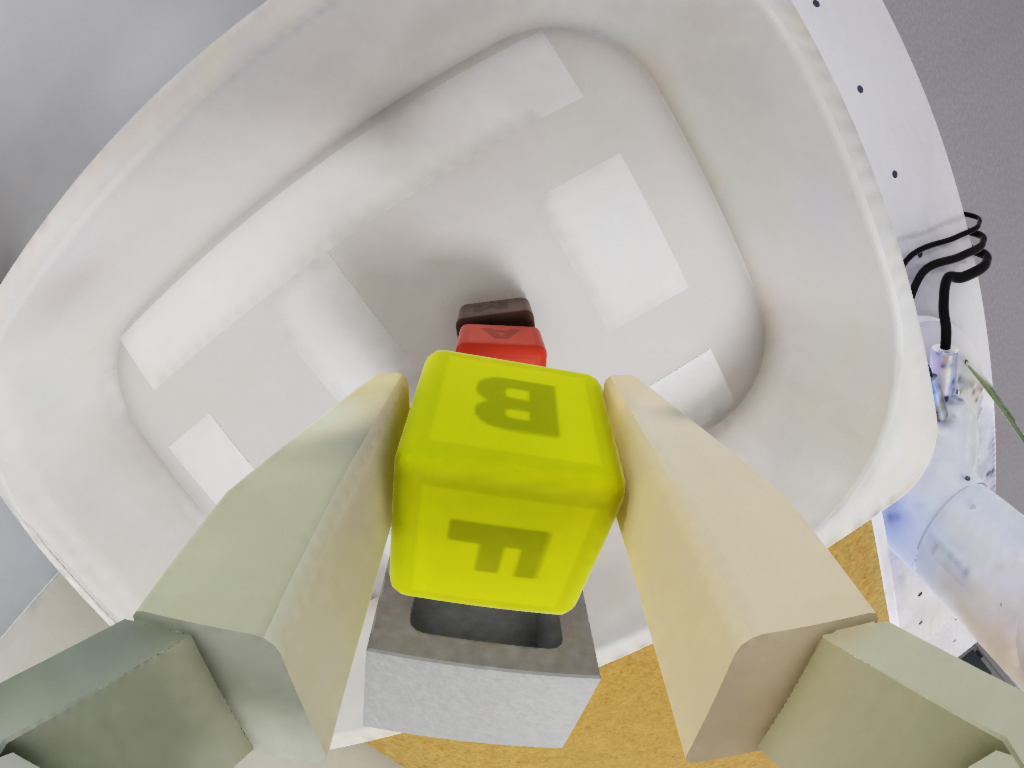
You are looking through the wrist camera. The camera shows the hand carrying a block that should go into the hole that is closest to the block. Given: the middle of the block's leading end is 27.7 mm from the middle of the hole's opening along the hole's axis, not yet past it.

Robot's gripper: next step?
Swing the block's back end 11° to the far side, pivoting on its leading end. Shift the block 3.0 mm right and 17.3 mm to the far side. Then guide it straight in.
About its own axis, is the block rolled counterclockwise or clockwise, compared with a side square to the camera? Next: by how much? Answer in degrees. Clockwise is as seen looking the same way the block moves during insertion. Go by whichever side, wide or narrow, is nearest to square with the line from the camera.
Counterclockwise, 7°
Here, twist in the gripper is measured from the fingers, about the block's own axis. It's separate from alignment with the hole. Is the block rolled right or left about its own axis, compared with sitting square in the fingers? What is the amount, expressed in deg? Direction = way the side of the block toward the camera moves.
Left, 1°
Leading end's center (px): (485, 544)
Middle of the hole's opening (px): (487, 589)
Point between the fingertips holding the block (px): (505, 416)
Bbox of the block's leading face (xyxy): [390, 478, 569, 619]
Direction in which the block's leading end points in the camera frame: [-0.18, 0.84, 0.51]
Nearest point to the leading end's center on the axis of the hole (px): (509, 503)
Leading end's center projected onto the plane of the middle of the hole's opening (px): (463, 633)
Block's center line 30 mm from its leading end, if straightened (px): (517, 411)
